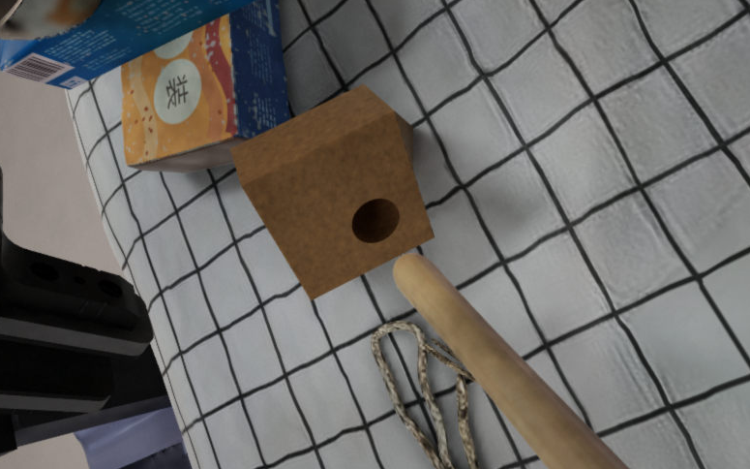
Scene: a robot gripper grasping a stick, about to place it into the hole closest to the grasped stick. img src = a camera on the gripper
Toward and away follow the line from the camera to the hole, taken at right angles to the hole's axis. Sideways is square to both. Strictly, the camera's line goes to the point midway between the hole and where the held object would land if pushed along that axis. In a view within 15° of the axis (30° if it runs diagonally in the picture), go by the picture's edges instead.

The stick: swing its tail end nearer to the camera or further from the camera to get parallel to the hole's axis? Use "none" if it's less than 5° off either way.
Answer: none

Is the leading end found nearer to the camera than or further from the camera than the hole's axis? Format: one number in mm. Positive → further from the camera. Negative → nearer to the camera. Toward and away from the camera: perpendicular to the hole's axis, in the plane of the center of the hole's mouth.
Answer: 5.8

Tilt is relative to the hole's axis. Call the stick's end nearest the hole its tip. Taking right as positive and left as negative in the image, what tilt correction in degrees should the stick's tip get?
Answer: 5°

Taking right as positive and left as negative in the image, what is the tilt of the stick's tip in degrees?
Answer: -5°
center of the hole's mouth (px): (375, 221)
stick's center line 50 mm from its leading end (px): (471, 338)
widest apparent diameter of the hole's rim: 51 px
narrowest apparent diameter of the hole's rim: 41 px
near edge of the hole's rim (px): (363, 203)
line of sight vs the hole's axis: 36°
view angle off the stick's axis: 42°
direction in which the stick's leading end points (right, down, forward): [-0.39, -0.50, 0.77]
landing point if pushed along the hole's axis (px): (381, 229)
